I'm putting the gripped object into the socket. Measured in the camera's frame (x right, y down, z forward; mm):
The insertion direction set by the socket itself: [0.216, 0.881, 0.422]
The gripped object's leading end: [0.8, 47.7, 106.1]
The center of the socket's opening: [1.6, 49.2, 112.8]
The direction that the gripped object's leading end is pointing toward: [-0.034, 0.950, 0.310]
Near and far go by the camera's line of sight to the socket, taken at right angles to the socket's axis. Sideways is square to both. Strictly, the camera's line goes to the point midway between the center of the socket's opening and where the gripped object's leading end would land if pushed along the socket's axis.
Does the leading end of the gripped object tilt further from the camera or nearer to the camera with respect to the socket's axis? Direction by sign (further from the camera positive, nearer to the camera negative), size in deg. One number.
-4

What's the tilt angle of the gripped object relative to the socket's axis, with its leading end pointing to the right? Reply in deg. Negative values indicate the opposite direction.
-16

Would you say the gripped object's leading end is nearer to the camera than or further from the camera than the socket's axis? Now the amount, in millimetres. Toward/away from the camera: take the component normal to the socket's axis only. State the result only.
nearer, 5.3 mm
